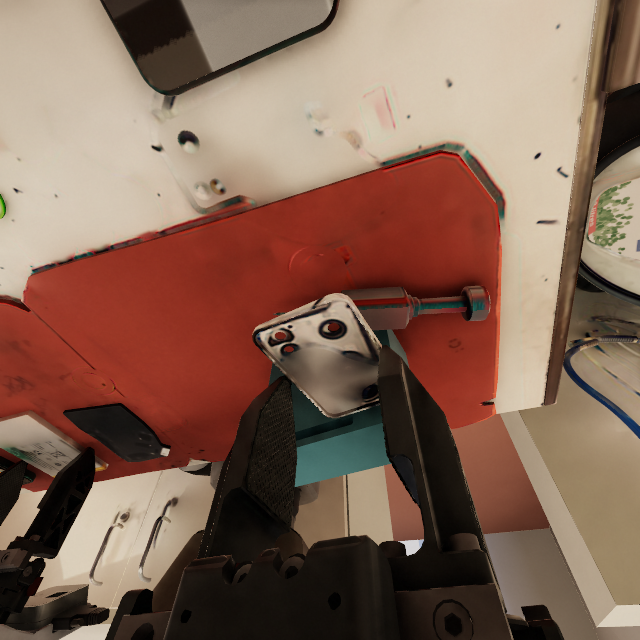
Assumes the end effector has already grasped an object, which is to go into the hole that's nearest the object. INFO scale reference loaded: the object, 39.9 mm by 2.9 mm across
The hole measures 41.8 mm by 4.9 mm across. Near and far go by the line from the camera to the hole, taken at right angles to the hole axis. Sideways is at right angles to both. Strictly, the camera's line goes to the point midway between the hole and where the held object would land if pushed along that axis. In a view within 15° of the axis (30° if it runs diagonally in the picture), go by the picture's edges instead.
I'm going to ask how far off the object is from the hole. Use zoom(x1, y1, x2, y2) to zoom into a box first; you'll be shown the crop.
zoom(160, 170, 550, 560)
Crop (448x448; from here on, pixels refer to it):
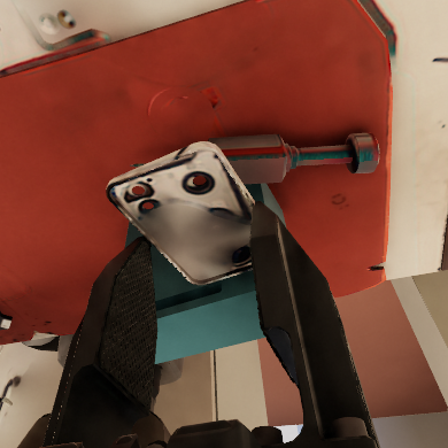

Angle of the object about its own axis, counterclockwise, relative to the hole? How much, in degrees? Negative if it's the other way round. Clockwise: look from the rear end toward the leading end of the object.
1

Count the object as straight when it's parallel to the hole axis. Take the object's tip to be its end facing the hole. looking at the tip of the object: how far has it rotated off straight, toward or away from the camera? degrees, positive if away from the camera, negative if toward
+2°

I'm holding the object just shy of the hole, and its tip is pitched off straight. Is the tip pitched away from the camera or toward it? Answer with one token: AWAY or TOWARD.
AWAY

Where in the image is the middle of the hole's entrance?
(175, 300)

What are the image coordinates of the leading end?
(240, 271)

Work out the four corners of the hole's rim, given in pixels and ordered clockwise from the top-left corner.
(134, 307), (221, 280), (221, 291), (133, 318)

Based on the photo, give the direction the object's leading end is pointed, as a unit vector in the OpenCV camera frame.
[0.49, 0.66, 0.57]

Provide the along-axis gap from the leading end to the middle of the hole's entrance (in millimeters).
1.7 mm

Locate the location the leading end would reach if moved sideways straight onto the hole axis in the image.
(173, 298)

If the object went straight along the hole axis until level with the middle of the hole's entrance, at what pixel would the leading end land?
(242, 273)

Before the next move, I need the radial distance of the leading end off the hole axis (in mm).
30.2 mm

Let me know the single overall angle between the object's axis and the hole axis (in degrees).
2°
